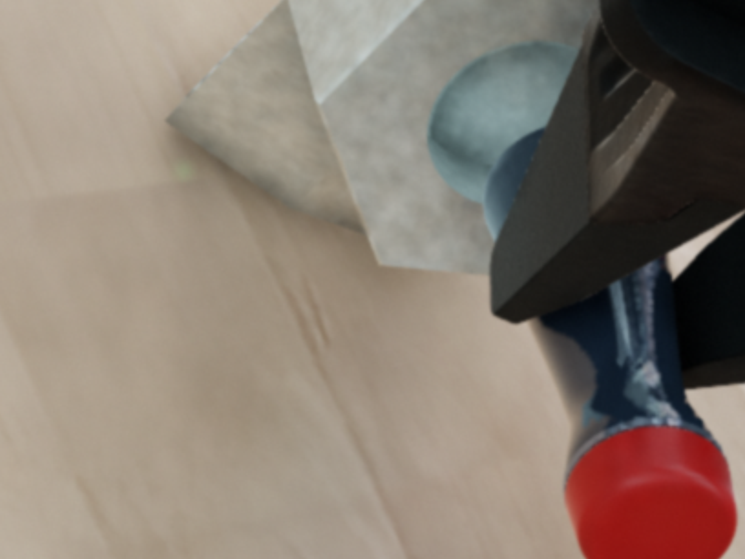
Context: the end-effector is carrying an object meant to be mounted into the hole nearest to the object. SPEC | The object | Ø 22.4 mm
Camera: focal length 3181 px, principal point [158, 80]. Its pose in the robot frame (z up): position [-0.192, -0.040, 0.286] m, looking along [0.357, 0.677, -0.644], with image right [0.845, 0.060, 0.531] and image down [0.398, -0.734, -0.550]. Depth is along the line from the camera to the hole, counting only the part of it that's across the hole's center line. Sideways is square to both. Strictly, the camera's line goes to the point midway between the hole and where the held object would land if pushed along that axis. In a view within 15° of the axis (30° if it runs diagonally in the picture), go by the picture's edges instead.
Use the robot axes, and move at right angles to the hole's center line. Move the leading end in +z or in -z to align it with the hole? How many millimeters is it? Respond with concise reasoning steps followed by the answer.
Move right ≈ -2.4 mm, along [0.61, 0.24, 0.75]
Move away from the camera ≈ -7.4 mm, along [0.79, -0.19, -0.58]
z: -2.4 × 0.75 + -7.4 × -0.58 = 2.5 mm
So: +z, 2.5 mm
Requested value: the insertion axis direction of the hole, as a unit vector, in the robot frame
[0.00, 0.95, -0.30]
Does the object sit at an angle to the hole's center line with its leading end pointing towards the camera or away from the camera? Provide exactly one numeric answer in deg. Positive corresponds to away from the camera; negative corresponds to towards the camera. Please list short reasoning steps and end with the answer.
If it were straight, the object would be seen about 37° from end-on
It's seen about 39° from end-on
Its back end leans 39 - 37 = 2° away from the camera, so its leading end points towards the camera
So: -2
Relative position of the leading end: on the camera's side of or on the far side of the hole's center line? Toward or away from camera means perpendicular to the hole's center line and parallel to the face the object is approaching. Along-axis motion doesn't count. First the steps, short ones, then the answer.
Leading end at [569, 189], hole at [525, 125]
Gap along the axis ≈ 5.8 mm
Pushed straight in, it lands at [559, 163]
Its miss has a component of 47.2 px away from the camera
Scale that way ≈ 6.38 px/mm
Offset = 47.2 / 6.38 = 7.4 mm
So: far side
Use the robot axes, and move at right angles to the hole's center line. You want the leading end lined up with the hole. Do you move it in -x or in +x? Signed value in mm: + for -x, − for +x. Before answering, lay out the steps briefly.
Move right ≈ -2.4 mm, along [0.61, 0.24, 0.75]
Move away from the camera ≈ -7.4 mm, along [0.79, -0.19, -0.58]
x: -2.4 × 0.61 + -7.4 × 0.79 = -7.3 mm
So: 7.3
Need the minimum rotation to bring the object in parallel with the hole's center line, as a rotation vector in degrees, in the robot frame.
[-4, 0, 1]
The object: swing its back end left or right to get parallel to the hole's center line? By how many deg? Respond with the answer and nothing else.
right, 4°
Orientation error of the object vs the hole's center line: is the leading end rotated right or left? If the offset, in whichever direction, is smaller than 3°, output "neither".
right
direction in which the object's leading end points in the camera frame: [-0.05, -0.58, 0.81]
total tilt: 4°
